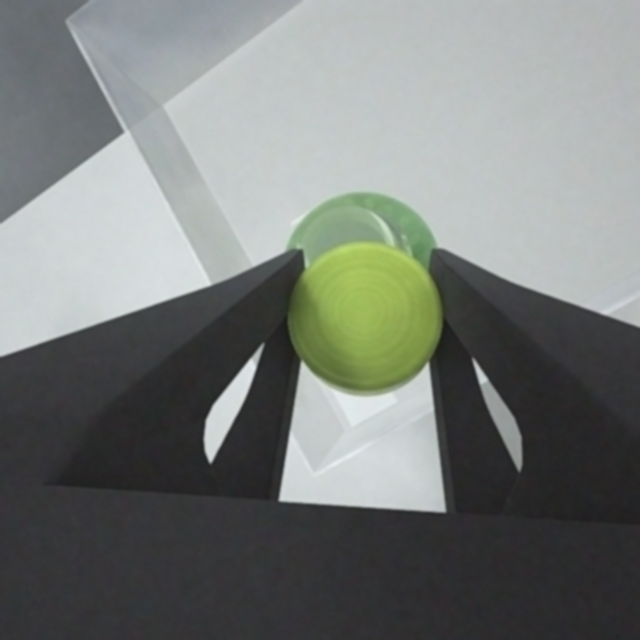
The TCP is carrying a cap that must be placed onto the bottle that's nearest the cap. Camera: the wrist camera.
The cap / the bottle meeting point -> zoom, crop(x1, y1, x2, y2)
crop(170, 170, 550, 550)
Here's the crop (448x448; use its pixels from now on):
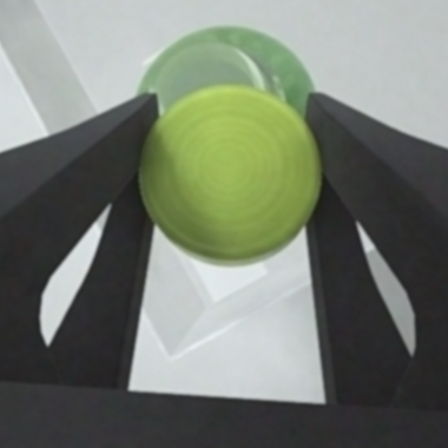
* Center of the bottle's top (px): [200, 92]
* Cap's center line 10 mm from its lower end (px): [228, 169]
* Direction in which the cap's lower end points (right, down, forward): [0.12, 0.23, 0.96]
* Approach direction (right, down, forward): [0.21, 0.04, 0.98]
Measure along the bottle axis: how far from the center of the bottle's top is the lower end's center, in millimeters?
Can't tell exactly when looking along the axis: probably 16 to 30 mm. A look from the side would settle it.
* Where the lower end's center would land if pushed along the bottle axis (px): [242, 186]
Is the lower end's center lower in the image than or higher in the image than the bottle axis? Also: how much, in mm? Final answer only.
Lower, 22.6 mm
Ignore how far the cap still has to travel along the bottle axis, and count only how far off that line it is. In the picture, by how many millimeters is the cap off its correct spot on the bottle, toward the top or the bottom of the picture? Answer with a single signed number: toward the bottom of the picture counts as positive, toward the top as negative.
+22.6 mm
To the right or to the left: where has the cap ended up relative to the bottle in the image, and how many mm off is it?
To the right, 9.8 mm
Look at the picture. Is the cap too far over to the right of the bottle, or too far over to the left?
right
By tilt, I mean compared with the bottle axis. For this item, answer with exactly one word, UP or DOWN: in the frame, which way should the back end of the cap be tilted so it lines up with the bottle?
DOWN
